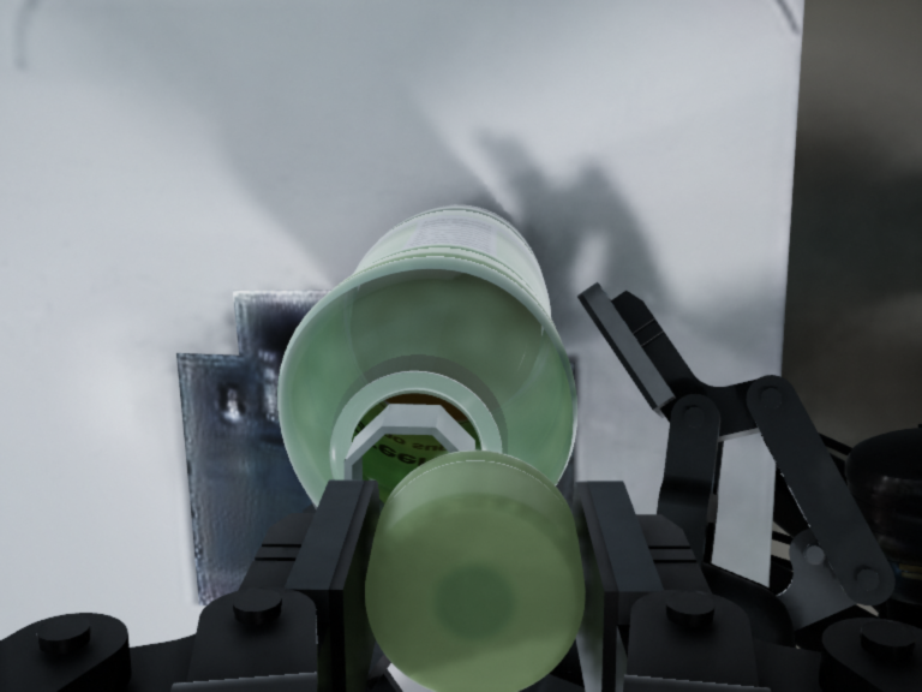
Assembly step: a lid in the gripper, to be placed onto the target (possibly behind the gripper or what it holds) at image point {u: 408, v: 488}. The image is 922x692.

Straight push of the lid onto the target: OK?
No. Shift the lid 11.8 mm left and 4.0 mm away from the camera. Then guide it straight on.
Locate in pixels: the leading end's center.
(476, 546)
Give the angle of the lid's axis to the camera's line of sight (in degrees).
23 degrees
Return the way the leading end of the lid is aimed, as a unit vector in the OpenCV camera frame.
[0.03, -0.22, 0.98]
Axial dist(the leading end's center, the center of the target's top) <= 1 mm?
No
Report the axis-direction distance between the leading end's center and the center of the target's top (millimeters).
31.2 mm
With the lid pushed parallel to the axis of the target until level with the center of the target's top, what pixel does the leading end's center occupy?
(479, 476)
